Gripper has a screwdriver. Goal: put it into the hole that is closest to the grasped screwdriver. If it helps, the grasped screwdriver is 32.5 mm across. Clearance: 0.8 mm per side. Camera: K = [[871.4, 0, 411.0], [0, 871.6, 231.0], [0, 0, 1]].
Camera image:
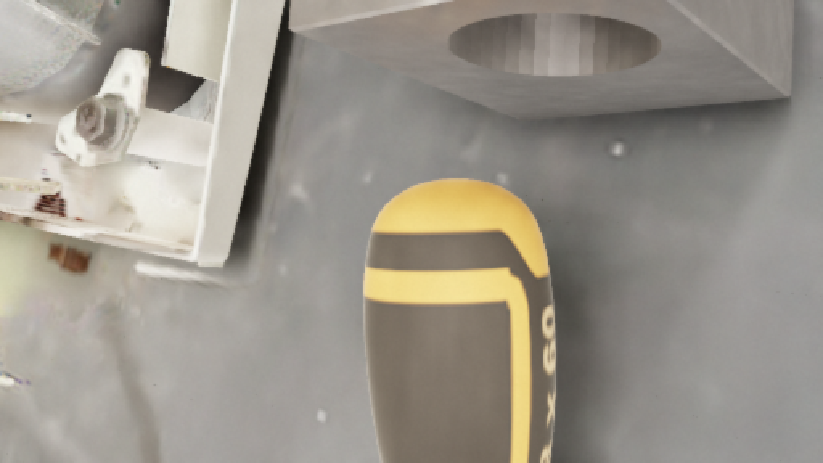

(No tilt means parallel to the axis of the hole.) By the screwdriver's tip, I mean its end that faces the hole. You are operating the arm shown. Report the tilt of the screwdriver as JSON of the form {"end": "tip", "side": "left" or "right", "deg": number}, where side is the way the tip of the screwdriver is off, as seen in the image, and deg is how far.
{"end": "tip", "side": "left", "deg": 5}

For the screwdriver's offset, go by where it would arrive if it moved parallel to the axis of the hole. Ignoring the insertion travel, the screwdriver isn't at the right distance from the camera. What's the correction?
Bring it closer to the camera.

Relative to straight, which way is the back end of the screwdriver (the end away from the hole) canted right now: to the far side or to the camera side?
Far side

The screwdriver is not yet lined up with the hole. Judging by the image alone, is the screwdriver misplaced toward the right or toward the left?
Toward the left

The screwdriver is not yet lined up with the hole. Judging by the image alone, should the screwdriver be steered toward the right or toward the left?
Toward the right

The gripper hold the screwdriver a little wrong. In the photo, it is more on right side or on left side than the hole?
Left side
